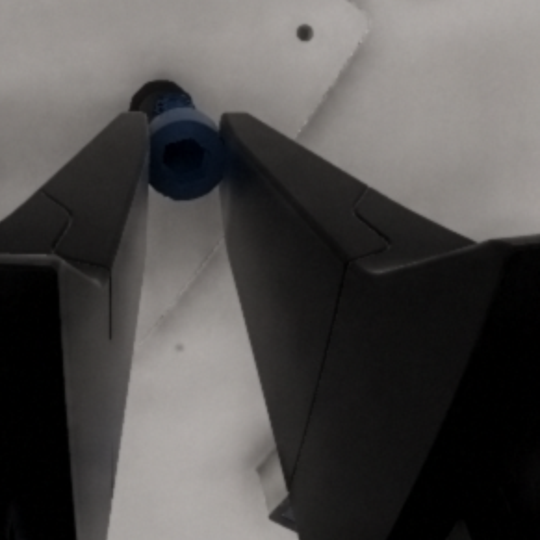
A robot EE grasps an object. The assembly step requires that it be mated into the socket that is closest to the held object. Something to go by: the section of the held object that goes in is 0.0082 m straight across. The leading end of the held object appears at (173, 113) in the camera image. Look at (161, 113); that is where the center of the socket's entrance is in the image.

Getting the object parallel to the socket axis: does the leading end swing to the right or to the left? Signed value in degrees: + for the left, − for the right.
-2

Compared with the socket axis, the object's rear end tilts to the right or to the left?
Right
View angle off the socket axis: 5 deg

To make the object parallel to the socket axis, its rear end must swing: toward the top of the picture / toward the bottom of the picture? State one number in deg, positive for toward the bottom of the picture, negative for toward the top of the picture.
-10

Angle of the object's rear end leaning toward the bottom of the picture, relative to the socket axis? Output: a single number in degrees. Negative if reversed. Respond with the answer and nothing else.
10
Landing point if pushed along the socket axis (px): (173, 111)
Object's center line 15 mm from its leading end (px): (178, 136)

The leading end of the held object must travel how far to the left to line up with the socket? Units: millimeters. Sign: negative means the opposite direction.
2.2

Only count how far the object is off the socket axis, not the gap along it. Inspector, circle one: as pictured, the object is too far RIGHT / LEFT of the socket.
Right
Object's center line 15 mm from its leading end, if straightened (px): (176, 120)

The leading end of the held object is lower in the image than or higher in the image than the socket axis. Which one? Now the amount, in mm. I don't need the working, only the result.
0.4 mm higher
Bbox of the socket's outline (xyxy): [139, 90, 184, 136]

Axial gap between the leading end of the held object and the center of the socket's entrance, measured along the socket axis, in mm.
Unclear when looking along the axis: roughly 0 to 13 mm. A look from the side would help.
